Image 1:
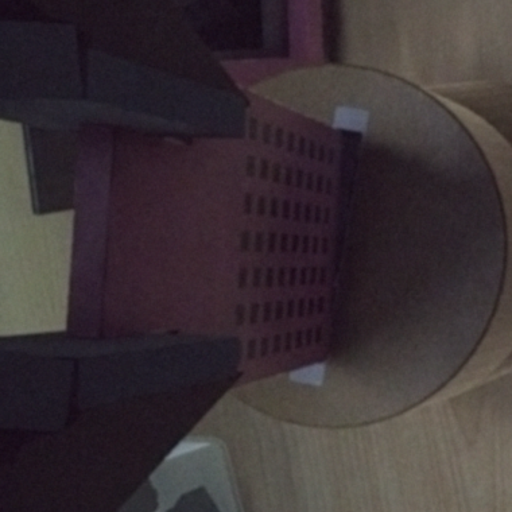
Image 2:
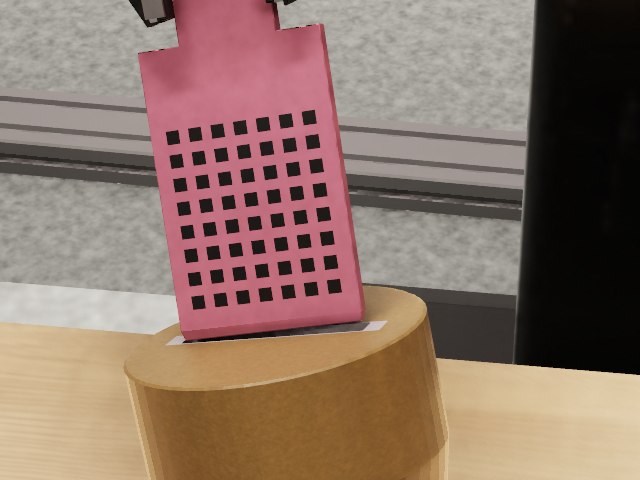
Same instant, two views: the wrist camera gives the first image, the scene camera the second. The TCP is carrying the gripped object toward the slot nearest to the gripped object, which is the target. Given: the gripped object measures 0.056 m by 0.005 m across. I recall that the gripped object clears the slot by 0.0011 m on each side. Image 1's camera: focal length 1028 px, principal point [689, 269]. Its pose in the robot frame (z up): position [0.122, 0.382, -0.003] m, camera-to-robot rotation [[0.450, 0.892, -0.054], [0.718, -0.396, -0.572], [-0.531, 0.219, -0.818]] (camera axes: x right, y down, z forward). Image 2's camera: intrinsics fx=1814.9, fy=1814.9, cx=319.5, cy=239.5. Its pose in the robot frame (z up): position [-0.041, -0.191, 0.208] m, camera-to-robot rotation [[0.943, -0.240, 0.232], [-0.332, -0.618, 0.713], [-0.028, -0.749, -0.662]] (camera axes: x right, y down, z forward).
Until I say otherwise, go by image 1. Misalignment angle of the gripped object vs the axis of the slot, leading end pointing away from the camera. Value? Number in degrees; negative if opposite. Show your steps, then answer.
If it were straight, the gripped object would be seen about 26° from end-on
It's seen about 16° from end-on
Its back end leans 26 - 16 = 10° towards the camera, so its leading end points away from the camera
Answer: 10

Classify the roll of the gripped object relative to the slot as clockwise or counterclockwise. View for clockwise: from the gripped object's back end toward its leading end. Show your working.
Across its leading end, its midline runs from [320, 356] to [335, 134]
Matched to the slot, that would run from [308, 355] to [347, 136]
So it's rolled about 6° counterclockwise
Answer: Counterclockwise
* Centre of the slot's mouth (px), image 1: [329, 246]
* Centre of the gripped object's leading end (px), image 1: [328, 245]
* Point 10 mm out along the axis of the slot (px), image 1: [309, 245]
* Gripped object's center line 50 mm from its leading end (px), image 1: [251, 241]
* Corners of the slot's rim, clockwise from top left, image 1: [335, 127], [363, 131], [322, 364], [295, 359]
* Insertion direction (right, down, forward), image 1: [0.11, 0.00, 0.99]
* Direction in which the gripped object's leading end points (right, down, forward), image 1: [-0.05, 0.00, 1.00]
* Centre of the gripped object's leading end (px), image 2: [273, 330]
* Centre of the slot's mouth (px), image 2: [274, 333]
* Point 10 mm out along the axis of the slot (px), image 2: [267, 300]
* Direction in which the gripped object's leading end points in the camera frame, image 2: [0.15, 0.99, 0.07]
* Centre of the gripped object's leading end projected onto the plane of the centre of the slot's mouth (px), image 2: [274, 333]
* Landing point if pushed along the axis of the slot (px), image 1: [329, 245]

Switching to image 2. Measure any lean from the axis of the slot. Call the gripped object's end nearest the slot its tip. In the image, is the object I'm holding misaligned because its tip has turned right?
No
